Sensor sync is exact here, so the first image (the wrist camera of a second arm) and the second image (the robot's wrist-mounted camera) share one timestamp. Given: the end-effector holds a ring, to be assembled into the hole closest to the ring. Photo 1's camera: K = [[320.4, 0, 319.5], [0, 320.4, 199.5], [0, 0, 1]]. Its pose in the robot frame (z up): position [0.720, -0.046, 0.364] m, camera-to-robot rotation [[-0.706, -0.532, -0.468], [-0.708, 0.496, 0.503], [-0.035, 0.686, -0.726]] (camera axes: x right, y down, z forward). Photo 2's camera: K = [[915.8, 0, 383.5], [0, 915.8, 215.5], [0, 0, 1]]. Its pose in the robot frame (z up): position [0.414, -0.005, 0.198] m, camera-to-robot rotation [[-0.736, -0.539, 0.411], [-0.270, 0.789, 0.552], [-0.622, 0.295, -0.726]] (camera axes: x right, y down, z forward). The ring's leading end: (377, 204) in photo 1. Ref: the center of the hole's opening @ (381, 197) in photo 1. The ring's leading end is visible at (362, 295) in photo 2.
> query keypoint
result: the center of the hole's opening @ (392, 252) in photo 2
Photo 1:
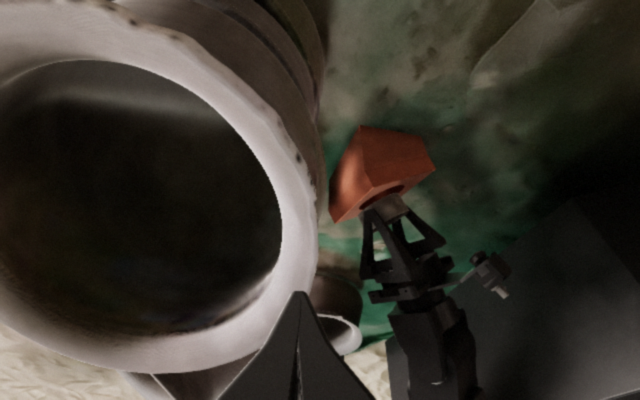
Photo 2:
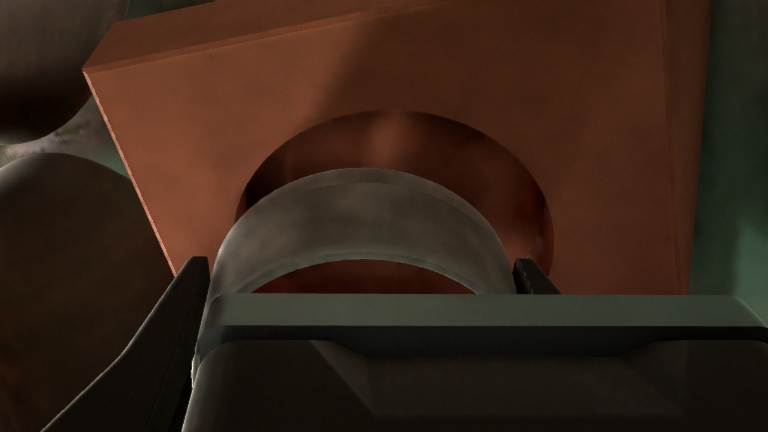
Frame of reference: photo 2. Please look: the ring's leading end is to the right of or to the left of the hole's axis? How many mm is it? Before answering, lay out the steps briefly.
Leading end at (362, 295), hole at (392, 252)
Gap along the axis ≈ 5.7 mm
Pushed straight in, it lands at (364, 276)
Its miss has a component of 27.1 px to the left
Scale that way ≈ 5.11 px/mm
Offset = 27.1 / 5.11 = 5.3 mm
Answer: Left, 5.3 mm
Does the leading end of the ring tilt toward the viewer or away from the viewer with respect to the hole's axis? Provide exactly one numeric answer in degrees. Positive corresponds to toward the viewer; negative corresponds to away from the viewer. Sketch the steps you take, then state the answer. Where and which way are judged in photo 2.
Leading end at (362, 295)
10 mm back along its center line: (362, 329)
If it were straight, that would be at (359, 330)
The difference has a component of 1.1 px toward the viewer
At about 4.1 px/mm, that's 1.1 / 4.1 = 0.3 mm
Its back end leans asin(0.3 / 10) = 2° that way, so its leading end points away from the viewer
Answer: -2
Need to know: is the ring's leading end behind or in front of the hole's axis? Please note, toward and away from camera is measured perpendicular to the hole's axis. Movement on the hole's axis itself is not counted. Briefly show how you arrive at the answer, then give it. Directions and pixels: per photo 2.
Photo 2: leading end at (362, 295), hole at (392, 252)
Photo 1: leading end at (377, 204), hole at (381, 197)
Let g be the gap along the axis, d the offset away from photo 2's camera, and s the offset to the right in photo 2
s ≈ -5.3 mm
In photo 2 it looks 8.5 mm out along the axis: 0.6 g + 0.8 d + 0.02 s = 8.5
In photo 1 it looks 5.5 mm out along the axis: 0.98 g + 0.11 d + 0.17 s = 5.5
Solving: g = 5.8 mm, d = 6.4 mm
Answer: Behind
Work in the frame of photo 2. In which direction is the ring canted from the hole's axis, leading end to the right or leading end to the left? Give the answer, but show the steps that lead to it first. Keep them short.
Leading end at (362, 295)
10 mm back along its center line: (362, 329)
If it were straight, that would be at (359, 330)
The difference has a component of 2.8 px to the right
At about 5.45 px/mm, that's 2.8 / 5.45 = 0.5 mm
Its back end leans asin(0.5 / 10) = 3° that way, so its leading end points to the left
Answer: Left
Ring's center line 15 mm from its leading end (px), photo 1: (383, 215)
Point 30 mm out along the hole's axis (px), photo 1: (393, 219)
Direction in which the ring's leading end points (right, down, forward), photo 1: [-0.46, -0.85, 0.26]
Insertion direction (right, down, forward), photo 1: [-0.41, -0.87, 0.28]
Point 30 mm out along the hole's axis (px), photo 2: (388, 359)
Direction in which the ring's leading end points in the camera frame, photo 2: [-0.02, -0.54, 0.84]
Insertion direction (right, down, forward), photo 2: [0.03, -0.57, 0.82]
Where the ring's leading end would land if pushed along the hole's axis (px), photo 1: (375, 200)
